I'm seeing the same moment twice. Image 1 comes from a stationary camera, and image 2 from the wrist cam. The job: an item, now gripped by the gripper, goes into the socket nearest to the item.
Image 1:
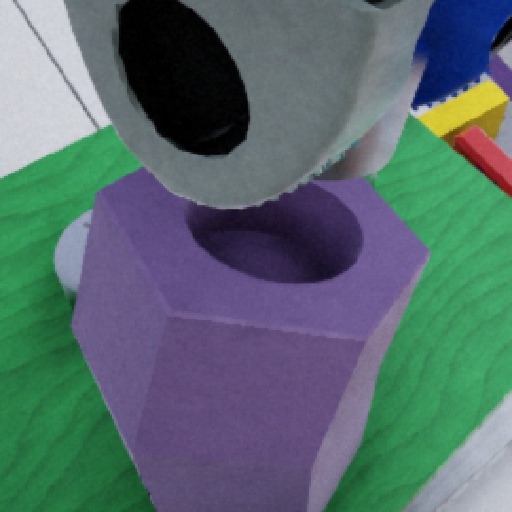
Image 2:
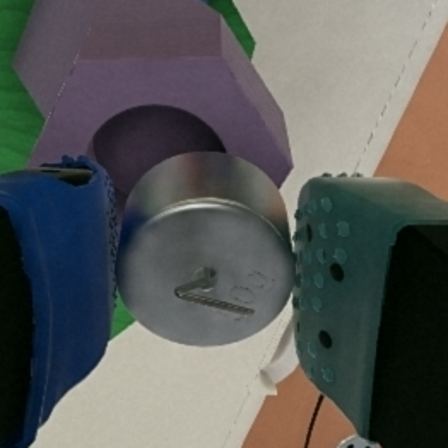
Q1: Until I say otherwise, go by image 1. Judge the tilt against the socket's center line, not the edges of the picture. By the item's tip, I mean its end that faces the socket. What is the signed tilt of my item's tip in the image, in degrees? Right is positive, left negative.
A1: 2°
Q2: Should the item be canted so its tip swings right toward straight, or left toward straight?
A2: Left
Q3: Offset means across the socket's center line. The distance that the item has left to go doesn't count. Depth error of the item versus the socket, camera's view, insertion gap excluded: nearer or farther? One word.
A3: nearer
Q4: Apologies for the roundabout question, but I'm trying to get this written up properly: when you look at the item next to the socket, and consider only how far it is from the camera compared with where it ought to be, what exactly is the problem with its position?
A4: It's too close to the camera
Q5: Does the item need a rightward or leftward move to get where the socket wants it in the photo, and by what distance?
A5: Rightward, 1.7 mm
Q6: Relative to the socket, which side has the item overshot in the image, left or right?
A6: Left
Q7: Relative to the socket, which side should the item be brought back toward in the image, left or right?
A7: Right
